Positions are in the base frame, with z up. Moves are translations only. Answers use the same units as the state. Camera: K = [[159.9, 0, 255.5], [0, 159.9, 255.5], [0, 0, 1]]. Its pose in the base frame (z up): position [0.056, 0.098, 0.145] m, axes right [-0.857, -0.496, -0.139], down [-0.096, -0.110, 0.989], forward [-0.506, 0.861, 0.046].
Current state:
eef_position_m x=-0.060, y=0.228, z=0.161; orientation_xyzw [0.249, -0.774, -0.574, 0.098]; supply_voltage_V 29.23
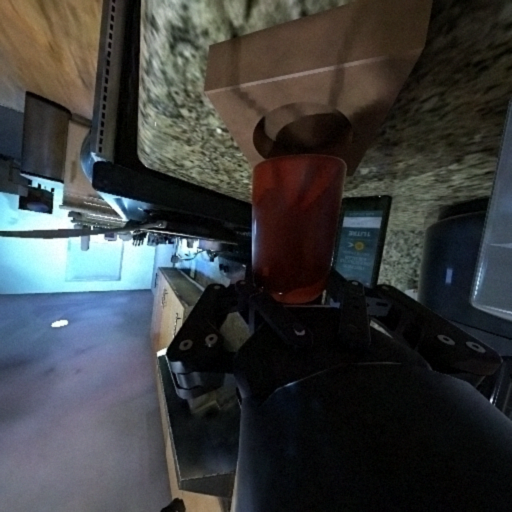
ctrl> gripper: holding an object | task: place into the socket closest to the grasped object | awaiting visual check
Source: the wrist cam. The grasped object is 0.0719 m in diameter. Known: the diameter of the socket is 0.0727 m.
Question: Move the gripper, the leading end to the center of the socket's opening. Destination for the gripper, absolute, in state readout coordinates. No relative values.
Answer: x=-0.057, y=0.226, z=0.147
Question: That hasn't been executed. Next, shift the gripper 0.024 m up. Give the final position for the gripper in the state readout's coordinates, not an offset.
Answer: x=-0.060, y=0.228, z=0.185
